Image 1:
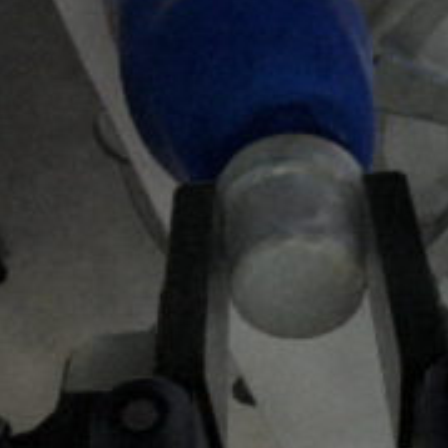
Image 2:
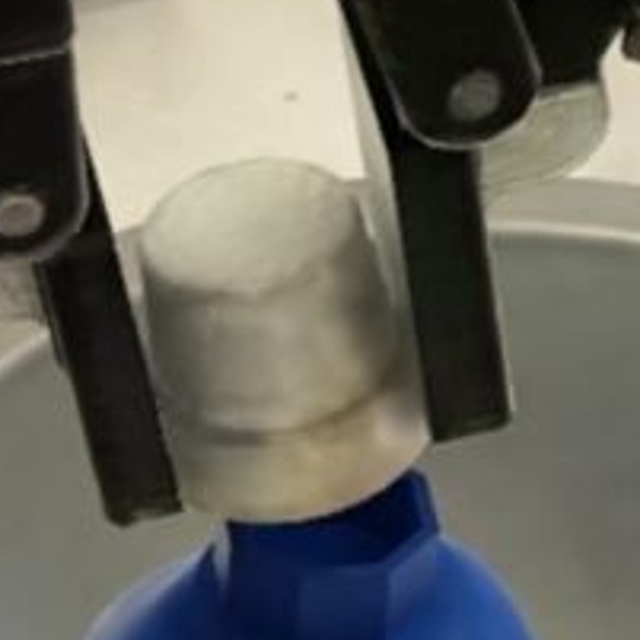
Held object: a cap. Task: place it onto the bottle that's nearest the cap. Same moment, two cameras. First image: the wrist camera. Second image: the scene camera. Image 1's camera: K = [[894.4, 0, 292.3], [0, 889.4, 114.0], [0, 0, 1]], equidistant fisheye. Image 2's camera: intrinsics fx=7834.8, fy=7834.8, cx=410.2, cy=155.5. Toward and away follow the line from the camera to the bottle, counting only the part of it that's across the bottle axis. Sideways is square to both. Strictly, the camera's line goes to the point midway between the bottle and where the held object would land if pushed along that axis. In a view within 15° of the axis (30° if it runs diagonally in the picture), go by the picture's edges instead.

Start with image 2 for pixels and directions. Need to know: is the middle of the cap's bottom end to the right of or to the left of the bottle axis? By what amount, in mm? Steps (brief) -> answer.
Leading end at [294, 433], bottle at [327, 508]
Gap along the axis ≈ 8.1 mm
Pushed straight on, it lands at [291, 506]
Its miss has a component of 36.4 px to the left
Scale that way ≈ 11.45 px/mm
Offset = 36.4 / 11.45 = 3.2 mm
Answer: Left, 3.2 mm
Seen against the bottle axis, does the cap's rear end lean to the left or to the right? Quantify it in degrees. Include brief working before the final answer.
Leading end at [294, 433]
20 mm back along its center line: [255, 255]
If it were straight, that would be at [301, 249]
The difference has a component of 45.7 px to the left
At about 11.74 px/mm, that's 45.7 / 11.74 = 3.9 mm
Its rear end leans asin(3.9 / 20) = 11° that way, so its leading end points to the right
Answer: Left, 11°
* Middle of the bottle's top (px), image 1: [298, 173]
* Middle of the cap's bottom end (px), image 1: [291, 199]
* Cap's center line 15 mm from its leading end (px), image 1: [296, 255]
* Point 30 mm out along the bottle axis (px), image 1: [350, 280]
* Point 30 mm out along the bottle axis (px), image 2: [340, 233]
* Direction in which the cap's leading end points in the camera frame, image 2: [0.15, 0.78, 0.60]
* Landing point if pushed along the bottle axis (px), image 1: [280, 173]
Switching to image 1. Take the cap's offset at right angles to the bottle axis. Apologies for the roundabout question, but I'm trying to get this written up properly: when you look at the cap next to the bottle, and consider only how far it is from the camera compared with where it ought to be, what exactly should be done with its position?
Move it farther from the camera
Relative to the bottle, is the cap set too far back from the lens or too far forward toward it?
Too far forward toward the lens, 1.5 mm.
